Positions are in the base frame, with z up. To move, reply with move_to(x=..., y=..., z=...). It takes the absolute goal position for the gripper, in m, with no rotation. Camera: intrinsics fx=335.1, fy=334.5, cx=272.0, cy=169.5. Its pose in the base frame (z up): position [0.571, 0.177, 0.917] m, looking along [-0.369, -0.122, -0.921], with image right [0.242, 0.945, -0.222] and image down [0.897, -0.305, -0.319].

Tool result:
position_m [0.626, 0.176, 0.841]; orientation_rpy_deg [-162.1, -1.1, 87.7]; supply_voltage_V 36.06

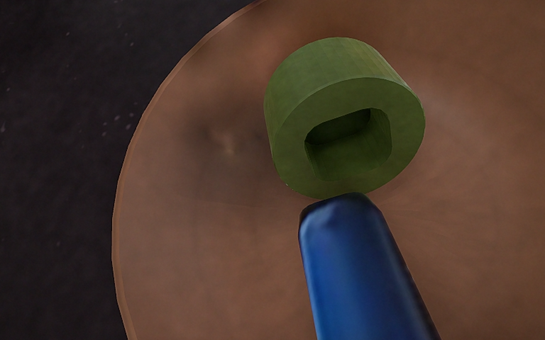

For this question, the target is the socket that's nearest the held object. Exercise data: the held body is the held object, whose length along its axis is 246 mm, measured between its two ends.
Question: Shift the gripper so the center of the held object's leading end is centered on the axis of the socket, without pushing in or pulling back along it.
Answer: move_to(x=0.625, y=0.187, z=0.844)
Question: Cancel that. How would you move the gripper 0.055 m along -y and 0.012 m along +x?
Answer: move_to(x=0.638, y=0.121, z=0.841)
